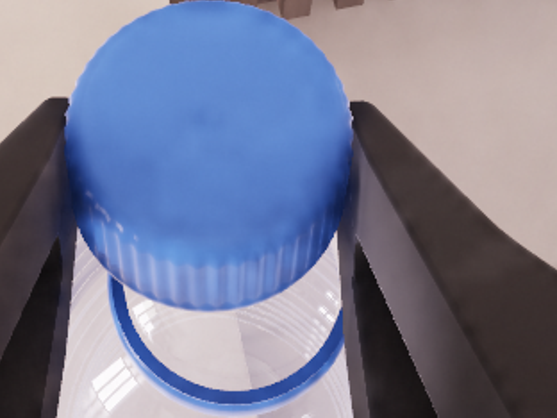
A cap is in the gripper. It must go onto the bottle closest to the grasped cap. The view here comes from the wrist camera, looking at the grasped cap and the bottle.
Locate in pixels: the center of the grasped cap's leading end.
(208, 172)

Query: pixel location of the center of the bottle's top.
(236, 244)

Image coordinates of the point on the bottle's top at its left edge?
(118, 236)

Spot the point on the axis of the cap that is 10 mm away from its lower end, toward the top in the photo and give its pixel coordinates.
(209, 130)

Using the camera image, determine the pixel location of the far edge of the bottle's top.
(242, 132)

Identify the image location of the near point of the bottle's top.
(229, 371)

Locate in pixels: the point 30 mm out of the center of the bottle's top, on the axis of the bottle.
(247, 141)

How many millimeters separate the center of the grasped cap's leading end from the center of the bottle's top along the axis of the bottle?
6.1 mm

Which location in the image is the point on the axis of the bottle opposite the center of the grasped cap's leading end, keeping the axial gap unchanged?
(238, 227)

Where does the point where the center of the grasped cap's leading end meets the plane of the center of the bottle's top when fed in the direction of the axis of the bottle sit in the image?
(207, 191)

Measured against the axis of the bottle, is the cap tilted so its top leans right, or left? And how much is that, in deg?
Left, 0.5 deg

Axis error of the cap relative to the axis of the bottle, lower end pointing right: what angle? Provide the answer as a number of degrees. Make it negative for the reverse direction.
+0.5

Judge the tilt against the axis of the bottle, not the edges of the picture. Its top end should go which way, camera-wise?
Toward the camera.

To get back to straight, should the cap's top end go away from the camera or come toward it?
Toward

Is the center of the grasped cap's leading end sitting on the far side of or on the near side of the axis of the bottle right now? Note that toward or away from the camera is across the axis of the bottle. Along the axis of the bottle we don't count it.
Far side

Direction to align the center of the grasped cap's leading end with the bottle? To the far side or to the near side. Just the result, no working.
Near side
